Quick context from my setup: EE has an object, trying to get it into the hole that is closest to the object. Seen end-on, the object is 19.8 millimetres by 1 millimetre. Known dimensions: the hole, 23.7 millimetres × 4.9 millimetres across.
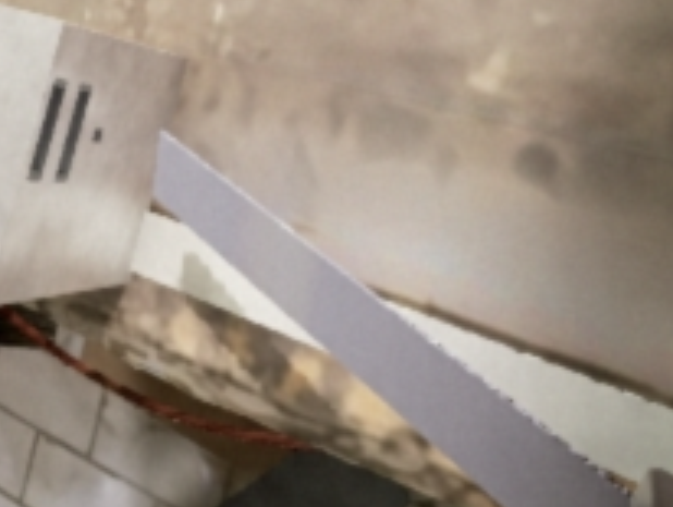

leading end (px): (157, 163)
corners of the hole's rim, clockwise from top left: (79, 90), (90, 92), (67, 174), (56, 174)
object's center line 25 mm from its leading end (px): (218, 213)
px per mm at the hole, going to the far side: 2.2
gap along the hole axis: 29.0 mm
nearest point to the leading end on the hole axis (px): (158, 161)
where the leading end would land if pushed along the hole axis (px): (73, 134)
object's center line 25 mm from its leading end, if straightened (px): (241, 192)
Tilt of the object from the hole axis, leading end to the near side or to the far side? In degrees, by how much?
far side, 13 degrees
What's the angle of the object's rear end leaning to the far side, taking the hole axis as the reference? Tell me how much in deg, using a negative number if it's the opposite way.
-13
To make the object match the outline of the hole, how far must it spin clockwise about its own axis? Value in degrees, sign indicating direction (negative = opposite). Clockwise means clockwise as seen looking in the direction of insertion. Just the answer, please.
24
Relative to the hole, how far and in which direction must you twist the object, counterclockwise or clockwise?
Twist it 24° clockwise.
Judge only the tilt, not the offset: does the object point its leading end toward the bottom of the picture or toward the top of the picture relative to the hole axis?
up
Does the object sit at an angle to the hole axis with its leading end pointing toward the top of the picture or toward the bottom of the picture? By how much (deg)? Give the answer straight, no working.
up, 15 degrees
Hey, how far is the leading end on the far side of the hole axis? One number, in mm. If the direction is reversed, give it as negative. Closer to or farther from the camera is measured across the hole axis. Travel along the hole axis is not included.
0.0
